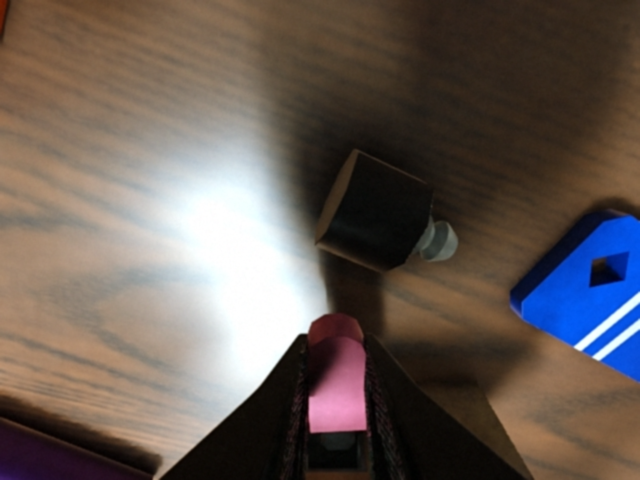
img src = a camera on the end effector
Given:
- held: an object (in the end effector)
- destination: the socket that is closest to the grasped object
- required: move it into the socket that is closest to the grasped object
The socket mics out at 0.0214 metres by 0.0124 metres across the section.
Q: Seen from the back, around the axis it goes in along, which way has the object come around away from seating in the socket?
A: Counterclockwise
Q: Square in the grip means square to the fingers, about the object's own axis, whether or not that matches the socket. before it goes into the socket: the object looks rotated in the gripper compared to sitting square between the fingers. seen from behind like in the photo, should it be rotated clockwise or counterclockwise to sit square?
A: clockwise
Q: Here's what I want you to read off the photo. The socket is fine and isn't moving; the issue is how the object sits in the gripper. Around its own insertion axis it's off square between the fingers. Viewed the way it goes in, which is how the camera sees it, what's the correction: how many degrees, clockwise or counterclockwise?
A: 3 degrees clockwise
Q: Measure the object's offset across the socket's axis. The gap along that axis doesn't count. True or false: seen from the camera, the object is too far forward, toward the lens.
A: False
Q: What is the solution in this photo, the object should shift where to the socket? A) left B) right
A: A
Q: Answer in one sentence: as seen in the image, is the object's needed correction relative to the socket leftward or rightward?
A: Its needed correction is leftward.
